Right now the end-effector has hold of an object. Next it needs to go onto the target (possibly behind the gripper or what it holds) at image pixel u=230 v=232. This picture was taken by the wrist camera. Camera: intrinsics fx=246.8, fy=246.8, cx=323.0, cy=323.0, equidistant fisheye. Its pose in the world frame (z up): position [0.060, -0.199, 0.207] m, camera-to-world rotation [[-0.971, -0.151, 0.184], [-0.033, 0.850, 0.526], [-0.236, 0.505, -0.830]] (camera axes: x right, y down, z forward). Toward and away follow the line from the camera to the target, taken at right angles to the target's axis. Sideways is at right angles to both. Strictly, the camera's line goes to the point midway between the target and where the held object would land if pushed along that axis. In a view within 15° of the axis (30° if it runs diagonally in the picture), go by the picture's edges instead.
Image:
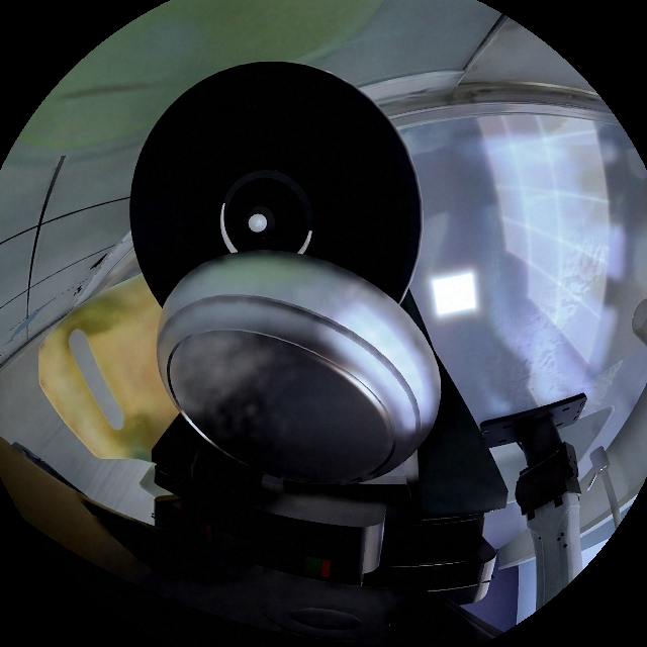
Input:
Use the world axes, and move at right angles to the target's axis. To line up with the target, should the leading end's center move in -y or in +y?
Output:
-y
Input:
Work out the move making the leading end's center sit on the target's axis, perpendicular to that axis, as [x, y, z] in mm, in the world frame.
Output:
[9.6, -33.1, 0.0]
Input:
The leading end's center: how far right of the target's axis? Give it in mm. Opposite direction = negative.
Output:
28.5
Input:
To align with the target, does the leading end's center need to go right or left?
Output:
left
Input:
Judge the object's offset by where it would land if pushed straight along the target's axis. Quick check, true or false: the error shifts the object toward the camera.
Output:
False
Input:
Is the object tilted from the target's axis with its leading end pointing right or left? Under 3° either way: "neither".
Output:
neither
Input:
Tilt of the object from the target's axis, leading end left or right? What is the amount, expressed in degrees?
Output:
left, 1°
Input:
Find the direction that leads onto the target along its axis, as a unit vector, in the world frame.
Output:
[0.00, 0.00, -1.00]
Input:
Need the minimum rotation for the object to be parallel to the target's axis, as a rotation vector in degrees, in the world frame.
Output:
[0, 2, 0]
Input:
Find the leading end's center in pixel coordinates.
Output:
[283, 398]
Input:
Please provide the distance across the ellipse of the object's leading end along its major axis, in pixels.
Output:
287 px
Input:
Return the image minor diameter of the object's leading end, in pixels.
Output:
202 px
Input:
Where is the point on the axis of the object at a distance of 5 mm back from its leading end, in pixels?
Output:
[276, 416]
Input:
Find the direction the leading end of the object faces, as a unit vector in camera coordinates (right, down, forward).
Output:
[0.20, -0.51, 0.84]
